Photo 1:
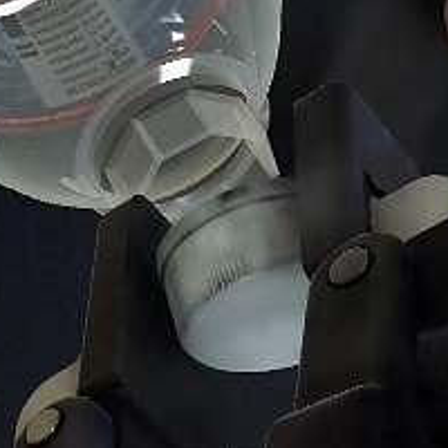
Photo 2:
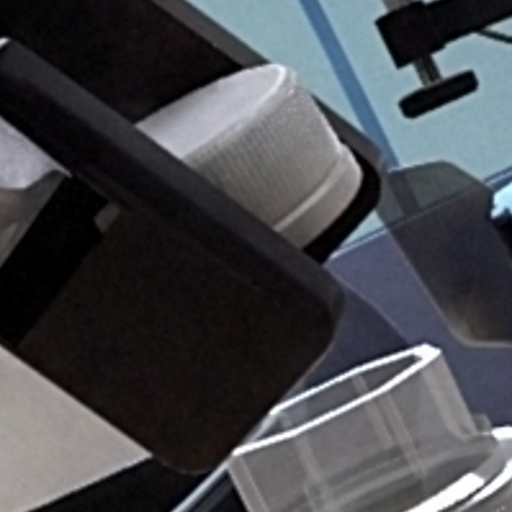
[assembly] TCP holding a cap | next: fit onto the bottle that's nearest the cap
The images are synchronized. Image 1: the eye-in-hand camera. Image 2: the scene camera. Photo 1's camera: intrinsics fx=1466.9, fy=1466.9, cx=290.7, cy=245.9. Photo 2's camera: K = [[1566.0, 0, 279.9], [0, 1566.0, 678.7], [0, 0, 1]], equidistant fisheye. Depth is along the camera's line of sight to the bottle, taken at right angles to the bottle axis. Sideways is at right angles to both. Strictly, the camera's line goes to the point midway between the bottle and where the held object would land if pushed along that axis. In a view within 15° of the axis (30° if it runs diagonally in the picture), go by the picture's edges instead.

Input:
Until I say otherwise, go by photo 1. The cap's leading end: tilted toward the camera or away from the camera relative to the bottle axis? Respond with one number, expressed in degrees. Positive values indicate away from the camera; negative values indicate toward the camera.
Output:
-5
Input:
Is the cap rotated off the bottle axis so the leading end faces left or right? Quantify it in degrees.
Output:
Right, 15°
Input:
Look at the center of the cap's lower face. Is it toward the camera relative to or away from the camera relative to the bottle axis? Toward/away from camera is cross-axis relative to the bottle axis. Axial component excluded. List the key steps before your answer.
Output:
Photo 1: leading end at (263, 241), bottle at (205, 190)
Photo 2: leading end at (227, 246), bottle at (326, 399)
Let g be the gap along the axis, d the offset away from photo 1's camera, and s the offset to the right in photo 1
s ≈ 2.8 mm
In photo 1 it looks 9.7 mm out along the axis: 0.76 g + 0.65 d - 0.01 s = 9.7
In photo 2 it looks 17.1 mm out along the axis: 0.99 g - 0.08 d + 0.11 s = 17.1
Solving: g = 16.6 mm, d = -4.4 mm
Answer: Toward
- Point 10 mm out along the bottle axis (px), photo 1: (235, 237)
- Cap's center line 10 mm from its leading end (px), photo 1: (281, 305)
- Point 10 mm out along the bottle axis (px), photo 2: (278, 302)
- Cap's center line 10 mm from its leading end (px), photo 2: (172, 157)
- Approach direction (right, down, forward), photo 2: [0.44, 0.86, 0.28]
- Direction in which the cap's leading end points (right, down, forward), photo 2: [0.49, 0.72, 0.50]
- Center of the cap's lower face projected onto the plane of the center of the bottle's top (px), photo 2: (304, 402)
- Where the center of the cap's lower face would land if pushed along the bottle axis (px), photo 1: (210, 162)
